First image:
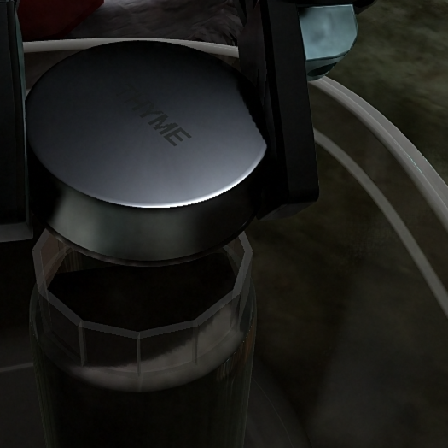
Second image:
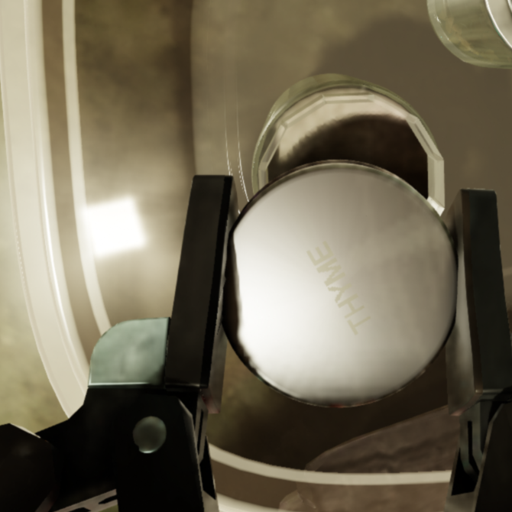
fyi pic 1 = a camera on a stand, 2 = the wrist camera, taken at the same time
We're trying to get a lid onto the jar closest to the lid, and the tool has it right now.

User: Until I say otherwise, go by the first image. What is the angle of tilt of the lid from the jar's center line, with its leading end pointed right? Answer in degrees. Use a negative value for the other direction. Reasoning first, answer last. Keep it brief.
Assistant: Leading end at [147, 170]
10 mm back along its center line: [149, 132]
If it were straight, that would be at [146, 127]
The difference has a component of 2.9 px right
At about 5.68 px/mm, that's 2.9 / 5.68 = 0.5 mm
Its rear end leans asin(0.5 / 10) = 3° that way, so its leading end points left
Final answer: -3
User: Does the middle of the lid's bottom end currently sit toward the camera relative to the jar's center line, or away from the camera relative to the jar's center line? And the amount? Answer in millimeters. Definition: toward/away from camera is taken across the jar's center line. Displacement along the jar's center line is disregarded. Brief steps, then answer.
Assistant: Leading end at [147, 170], jar at [144, 250]
Gap along the axis ≈ 4.4 mm
Pushed straight on, it lands at [147, 188]
Its miss has a component of 62.1 px away from the camera
Scale that way ≈ 3.81 px/mm
Offset = 62.1 / 3.81 = 16.3 mm
Final answer: Away, 16.3 mm
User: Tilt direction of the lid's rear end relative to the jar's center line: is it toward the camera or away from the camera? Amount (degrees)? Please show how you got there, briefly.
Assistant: If it were straight, the lid would be seen about 50° from end-on
It's seen about 43° from end-on
Its rear end leans 50 - 43 = 7° toward the camera, so its leading end points away from the camera
Final answer: Toward, 7°
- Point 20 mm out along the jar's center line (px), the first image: [142, 162]
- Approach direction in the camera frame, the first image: [-0.09, 0.79, 0.61]
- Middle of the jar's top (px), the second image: [352, 189]
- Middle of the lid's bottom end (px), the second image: [338, 274]
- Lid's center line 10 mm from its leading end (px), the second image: [339, 283]
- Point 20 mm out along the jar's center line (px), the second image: [362, 209]
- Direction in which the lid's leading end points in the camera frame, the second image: [-0.08, -0.05, 1.00]
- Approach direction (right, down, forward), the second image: [-0.11, -0.17, 0.98]
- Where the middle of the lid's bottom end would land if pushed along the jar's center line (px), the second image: [336, 267]
